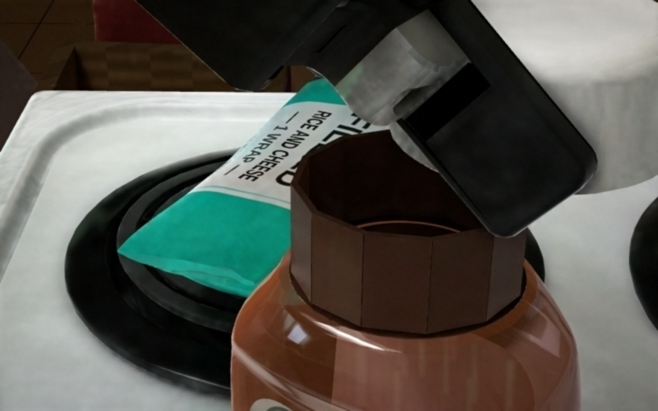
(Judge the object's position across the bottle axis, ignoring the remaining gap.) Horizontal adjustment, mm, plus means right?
-22.1 mm
